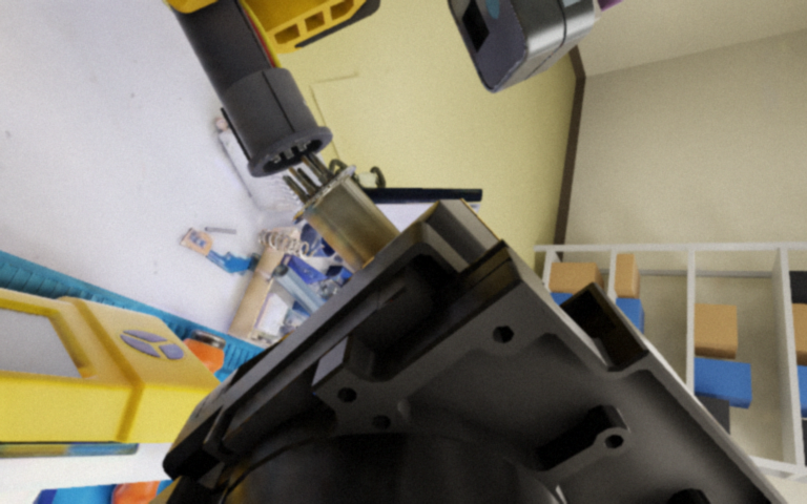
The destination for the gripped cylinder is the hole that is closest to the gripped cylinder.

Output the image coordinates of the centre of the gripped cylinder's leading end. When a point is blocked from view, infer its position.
(296, 165)
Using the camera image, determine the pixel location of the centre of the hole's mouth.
(292, 156)
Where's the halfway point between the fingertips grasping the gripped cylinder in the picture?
(410, 278)
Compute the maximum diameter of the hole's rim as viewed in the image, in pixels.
65
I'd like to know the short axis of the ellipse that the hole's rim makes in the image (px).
15
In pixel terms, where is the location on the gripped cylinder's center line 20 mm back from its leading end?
(338, 209)
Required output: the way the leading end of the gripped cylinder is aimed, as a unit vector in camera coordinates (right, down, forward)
[-0.67, -0.73, -0.12]
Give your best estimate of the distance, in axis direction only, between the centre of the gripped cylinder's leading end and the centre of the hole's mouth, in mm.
2.7
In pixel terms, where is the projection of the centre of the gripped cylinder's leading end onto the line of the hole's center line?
(296, 163)
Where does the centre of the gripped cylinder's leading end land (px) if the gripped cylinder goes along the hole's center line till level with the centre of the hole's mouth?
(292, 157)
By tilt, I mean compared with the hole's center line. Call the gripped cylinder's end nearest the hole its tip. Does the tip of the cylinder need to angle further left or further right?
Further right
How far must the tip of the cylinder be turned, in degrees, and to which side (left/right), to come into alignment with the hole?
16 degrees, right
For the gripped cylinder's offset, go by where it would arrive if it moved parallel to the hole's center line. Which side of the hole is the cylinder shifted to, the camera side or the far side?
The far side, 2.3 mm.
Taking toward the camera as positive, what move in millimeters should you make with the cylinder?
2.3 mm
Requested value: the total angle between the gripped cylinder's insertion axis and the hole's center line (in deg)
16
